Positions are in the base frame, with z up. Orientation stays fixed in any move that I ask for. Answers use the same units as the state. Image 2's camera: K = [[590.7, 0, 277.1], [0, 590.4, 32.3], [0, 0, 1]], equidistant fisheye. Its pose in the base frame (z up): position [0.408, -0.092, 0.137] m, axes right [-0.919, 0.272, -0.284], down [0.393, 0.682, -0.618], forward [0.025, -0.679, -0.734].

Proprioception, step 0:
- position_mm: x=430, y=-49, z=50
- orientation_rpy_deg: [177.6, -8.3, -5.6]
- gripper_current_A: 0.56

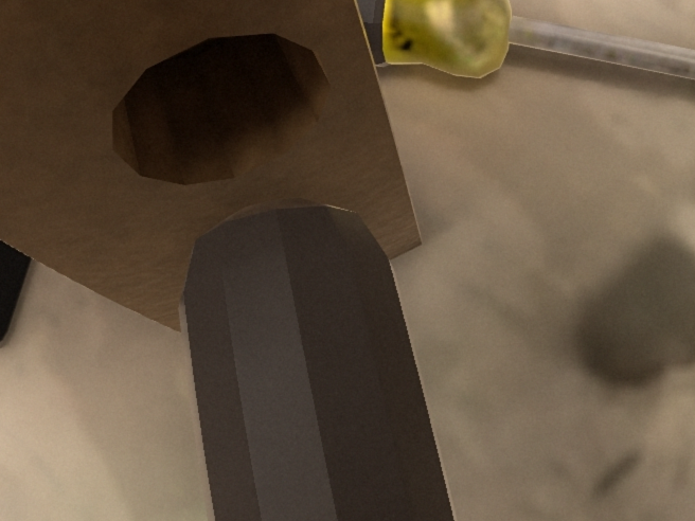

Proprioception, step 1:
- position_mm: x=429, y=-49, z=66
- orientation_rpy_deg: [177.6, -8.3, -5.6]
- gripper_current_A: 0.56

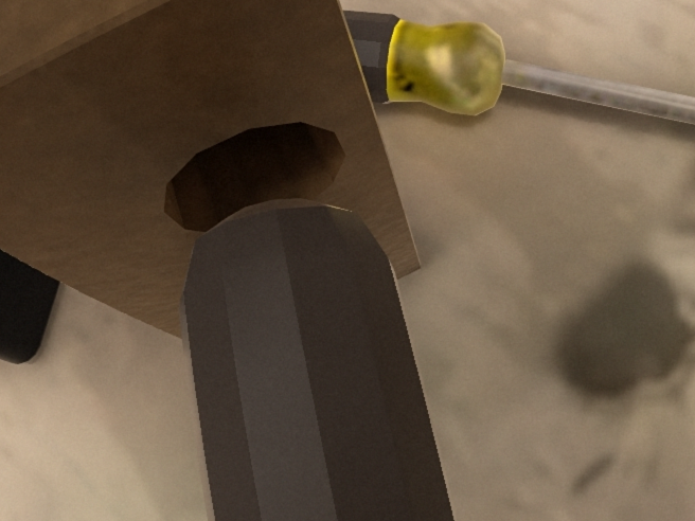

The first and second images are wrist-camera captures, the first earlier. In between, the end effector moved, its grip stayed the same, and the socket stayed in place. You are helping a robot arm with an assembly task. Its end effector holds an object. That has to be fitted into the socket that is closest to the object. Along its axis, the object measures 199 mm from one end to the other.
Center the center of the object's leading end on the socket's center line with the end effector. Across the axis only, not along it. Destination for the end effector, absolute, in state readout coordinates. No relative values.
x=430, y=-49, z=59

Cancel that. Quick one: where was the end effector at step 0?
x=430, y=-49, z=50

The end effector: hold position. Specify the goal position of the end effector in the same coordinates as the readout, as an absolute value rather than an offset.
x=429, y=-49, z=66
